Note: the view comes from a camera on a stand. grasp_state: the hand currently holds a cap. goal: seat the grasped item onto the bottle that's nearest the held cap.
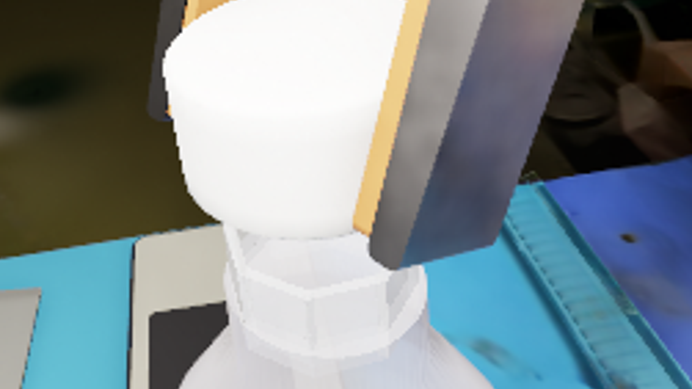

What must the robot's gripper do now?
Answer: Shift the cap 0.0028 m away from the camera. Then push it straight on.
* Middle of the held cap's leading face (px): (313, 159)
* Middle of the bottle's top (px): (318, 227)
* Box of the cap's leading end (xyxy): [185, 93, 446, 247]
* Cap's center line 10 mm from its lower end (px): (305, 85)
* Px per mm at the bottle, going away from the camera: 5.2
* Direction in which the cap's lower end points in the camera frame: [0.13, 0.88, 0.46]
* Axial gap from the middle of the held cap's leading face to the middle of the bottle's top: 0.0124 m
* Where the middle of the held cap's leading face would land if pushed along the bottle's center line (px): (321, 242)
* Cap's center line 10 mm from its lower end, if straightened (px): (306, 85)
